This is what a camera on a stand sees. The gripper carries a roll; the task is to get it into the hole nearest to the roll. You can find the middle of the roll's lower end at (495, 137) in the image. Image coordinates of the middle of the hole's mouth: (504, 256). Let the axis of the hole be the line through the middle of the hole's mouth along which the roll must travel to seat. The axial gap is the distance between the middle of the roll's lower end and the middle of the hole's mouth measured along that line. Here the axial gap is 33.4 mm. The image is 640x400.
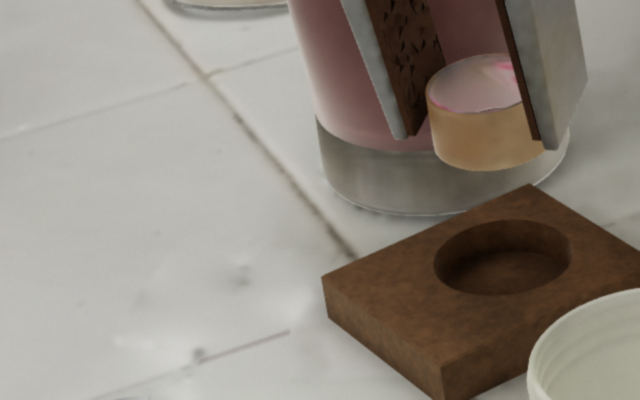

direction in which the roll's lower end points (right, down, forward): [0.18, 0.83, 0.53]
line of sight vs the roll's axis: 58°
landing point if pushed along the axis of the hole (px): (510, 248)

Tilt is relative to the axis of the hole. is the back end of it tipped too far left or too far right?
left

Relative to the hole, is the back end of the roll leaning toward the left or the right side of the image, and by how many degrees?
Toward the left side, 2 degrees

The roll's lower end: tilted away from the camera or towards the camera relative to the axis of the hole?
away

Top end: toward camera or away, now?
toward

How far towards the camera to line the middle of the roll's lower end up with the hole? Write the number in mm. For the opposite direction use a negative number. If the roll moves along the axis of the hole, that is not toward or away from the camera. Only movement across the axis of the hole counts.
3.9

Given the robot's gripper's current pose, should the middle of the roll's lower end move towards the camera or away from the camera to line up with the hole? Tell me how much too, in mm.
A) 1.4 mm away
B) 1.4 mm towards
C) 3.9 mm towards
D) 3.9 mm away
C
